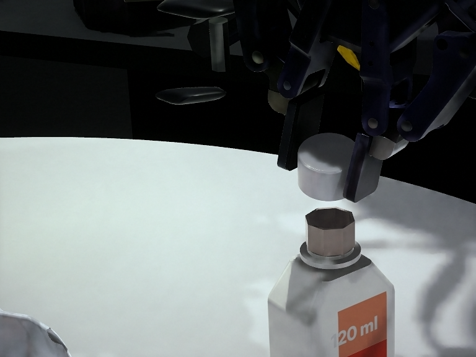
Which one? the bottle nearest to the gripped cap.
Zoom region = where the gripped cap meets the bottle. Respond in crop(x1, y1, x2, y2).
crop(250, 120, 410, 280)
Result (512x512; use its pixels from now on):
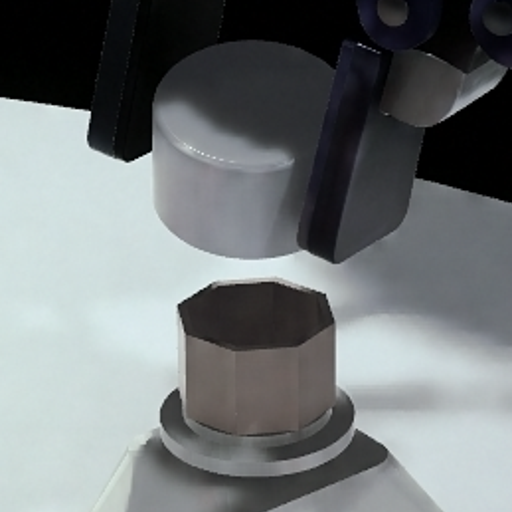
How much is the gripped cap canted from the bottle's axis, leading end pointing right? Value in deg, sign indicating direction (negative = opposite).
-1.1
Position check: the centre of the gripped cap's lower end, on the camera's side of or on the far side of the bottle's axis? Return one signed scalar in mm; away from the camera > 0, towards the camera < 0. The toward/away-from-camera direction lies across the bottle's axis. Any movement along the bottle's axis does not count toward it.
0
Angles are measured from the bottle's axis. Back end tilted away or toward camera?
toward
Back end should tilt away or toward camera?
away
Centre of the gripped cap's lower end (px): (251, 191)
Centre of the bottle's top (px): (255, 313)
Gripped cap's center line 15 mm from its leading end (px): (251, 116)
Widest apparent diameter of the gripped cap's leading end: 199 px
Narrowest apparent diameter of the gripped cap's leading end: 133 px
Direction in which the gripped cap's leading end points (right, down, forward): [0.03, 0.74, 0.67]
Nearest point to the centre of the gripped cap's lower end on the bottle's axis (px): (252, 192)
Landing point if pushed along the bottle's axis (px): (254, 311)
